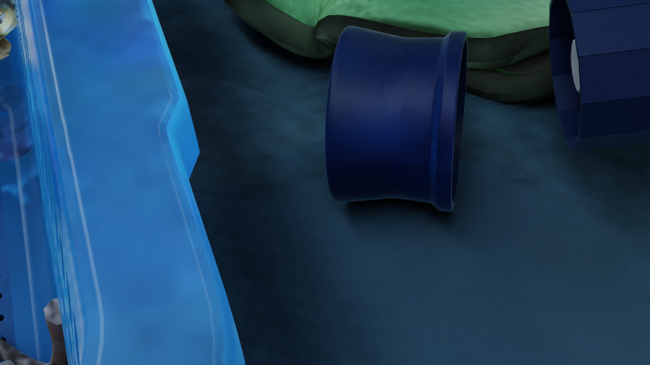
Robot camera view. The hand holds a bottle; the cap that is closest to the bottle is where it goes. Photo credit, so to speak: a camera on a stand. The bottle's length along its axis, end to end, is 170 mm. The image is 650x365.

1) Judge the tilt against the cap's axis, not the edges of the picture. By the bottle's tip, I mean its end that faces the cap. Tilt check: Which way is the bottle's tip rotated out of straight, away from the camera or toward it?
The tip is rotated 6° toward the camera.

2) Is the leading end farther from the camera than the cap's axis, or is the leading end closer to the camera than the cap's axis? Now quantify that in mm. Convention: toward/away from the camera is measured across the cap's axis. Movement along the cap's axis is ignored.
Unclear from this view: probably between 19 mm closer and 0 mm. I'd look again from closer, or from another side.

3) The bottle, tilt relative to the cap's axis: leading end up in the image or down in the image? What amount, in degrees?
10° down

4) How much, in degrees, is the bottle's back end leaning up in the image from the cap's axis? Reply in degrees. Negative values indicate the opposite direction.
10
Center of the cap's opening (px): x=459, y=122
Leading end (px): x=563, y=67
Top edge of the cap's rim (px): x=466, y=39
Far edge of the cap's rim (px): x=463, y=120
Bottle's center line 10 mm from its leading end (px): x=604, y=62
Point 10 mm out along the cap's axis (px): x=497, y=124
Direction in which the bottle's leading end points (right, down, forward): [-0.99, 0.11, 0.11]
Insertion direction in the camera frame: [-0.98, -0.08, 0.19]

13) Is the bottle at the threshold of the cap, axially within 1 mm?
No
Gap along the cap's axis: 25 mm
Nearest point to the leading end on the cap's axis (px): x=555, y=128
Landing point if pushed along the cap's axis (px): x=462, y=62
